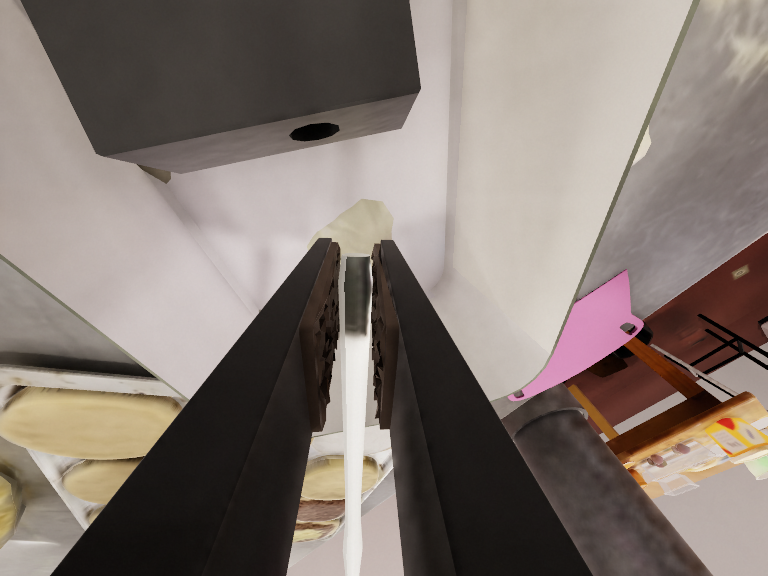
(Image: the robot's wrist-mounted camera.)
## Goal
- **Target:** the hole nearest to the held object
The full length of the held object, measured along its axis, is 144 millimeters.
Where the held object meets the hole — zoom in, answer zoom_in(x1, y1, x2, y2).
zoom_in(210, 30, 520, 340)
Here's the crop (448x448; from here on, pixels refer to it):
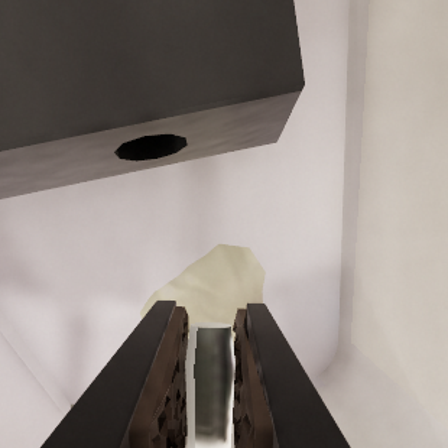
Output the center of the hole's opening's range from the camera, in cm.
7.1 cm
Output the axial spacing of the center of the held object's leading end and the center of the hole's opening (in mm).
30.1 mm
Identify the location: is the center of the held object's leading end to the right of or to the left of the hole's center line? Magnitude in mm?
right, 2.7 mm
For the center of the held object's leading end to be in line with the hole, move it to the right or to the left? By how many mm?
left, 2.7 mm
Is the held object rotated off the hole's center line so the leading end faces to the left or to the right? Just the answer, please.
right
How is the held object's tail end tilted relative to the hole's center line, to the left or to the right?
left
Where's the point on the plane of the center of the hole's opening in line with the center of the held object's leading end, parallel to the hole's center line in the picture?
(168, 148)
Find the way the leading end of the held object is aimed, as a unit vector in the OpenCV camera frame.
[0.04, -0.96, -0.26]
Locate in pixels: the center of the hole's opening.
(151, 148)
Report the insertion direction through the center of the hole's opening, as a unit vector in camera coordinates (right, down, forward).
[-0.20, -0.93, -0.29]
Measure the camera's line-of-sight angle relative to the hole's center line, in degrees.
74°
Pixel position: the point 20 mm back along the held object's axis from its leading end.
(209, 422)
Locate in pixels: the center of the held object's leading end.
(211, 324)
